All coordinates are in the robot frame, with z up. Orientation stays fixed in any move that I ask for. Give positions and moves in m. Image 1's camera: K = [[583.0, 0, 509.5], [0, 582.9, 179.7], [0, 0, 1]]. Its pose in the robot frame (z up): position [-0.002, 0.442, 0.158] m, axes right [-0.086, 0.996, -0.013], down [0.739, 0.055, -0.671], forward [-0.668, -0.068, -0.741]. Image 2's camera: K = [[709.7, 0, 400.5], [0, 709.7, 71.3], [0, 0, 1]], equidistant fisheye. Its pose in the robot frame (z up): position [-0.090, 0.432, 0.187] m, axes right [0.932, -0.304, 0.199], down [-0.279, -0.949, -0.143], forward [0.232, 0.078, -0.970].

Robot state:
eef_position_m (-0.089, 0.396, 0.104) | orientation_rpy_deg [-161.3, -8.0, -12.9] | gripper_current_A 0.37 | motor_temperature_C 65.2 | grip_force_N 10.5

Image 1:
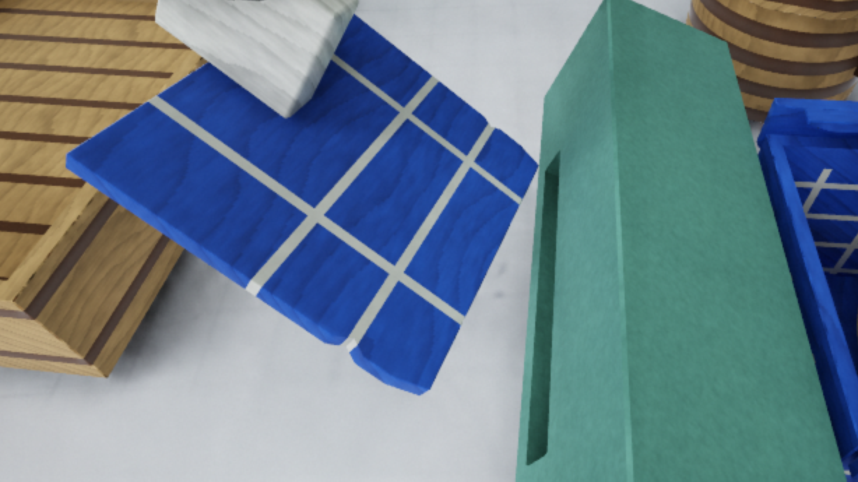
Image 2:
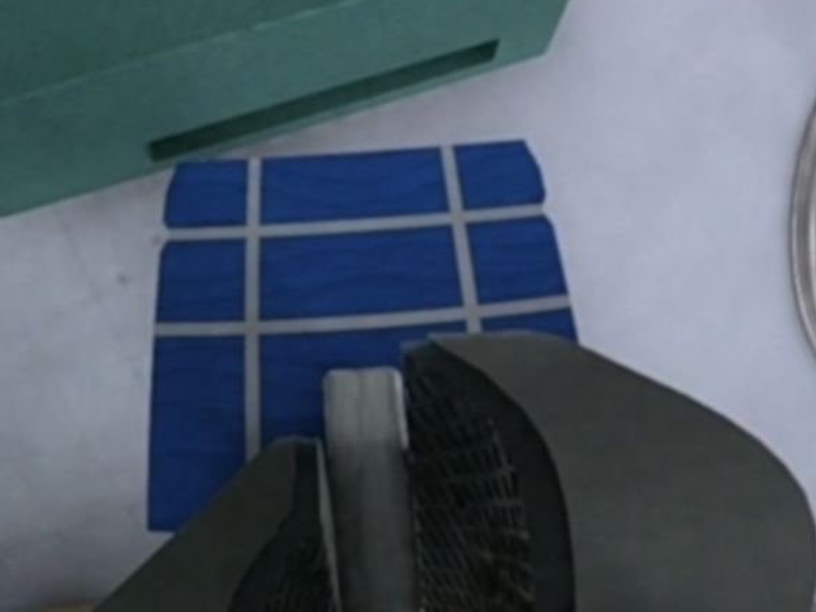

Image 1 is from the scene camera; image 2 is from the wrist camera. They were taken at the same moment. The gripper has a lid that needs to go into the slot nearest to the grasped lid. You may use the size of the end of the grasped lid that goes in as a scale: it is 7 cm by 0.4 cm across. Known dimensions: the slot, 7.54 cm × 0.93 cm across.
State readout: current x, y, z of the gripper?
(-0.089, 0.396, 0.104)
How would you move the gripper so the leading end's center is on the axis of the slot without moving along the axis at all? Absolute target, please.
(-0.089, 0.395, 0.102)
